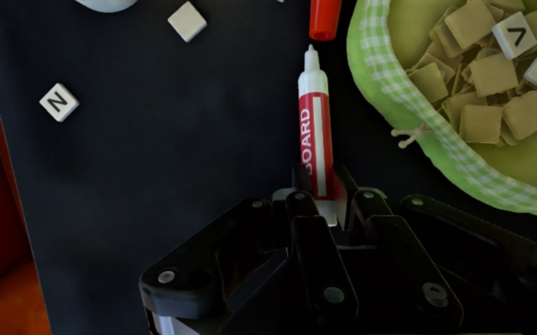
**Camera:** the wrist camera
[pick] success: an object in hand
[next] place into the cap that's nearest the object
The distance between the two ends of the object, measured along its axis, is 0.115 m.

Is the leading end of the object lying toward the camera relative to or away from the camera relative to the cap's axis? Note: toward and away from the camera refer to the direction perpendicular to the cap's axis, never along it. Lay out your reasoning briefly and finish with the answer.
Leading end at (310,45), cap at (322,35)
Gap along the axis ≈ 4.5 mm
Pushed straight in, it lands at (311,37)
Its miss has a component of 2.7 px away from the camera
Scale that way ≈ 0.63 px/mm
Offset = 2.7 / 0.63 = 4.3 mm
Final answer: Away
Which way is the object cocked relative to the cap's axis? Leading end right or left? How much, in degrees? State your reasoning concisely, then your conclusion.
Leading end at (310,45)
50 mm back along its center line: (314,117)
If it were straight, that would be at (301,122)
The difference has a component of 12.1 px right
At about 1.6 px/mm, that's 12.1 / 1.6 = 7.6 mm
Its tail end leans asin(7.6 / 50) = 9° that way, so its leading end points left
Final answer: Left, 9°
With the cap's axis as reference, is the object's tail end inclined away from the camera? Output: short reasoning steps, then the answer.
If it were straight, the object would be seen about 70° from end-on
It's seen about 54° from end-on
Its tail end leans 70 - 54 = 16° toward the camera, so its leading end points away from the camera
Final answer: No
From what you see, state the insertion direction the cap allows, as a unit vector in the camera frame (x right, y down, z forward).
[0.11, -0.99, -0.05]
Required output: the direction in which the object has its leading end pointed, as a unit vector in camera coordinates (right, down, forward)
[-0.01, -0.97, 0.24]
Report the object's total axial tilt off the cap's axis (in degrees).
19°
